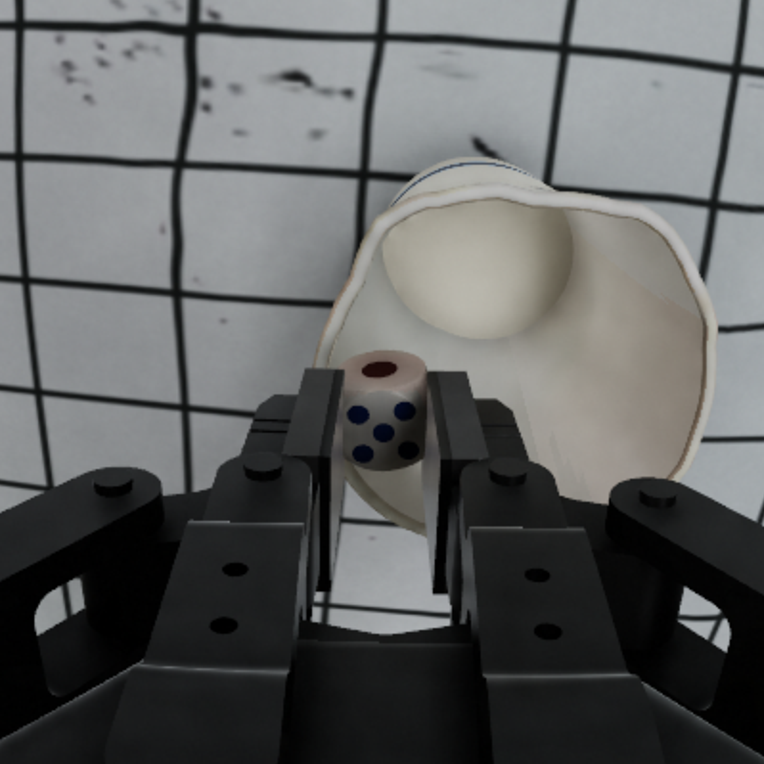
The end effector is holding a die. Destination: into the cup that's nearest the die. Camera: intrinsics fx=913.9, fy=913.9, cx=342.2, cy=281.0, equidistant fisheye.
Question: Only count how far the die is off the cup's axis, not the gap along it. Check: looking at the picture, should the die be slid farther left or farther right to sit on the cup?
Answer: Farther right
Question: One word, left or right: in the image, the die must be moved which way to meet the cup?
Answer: right
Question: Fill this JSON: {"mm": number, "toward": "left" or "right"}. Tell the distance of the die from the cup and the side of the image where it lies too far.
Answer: {"mm": 26.4, "toward": "left"}
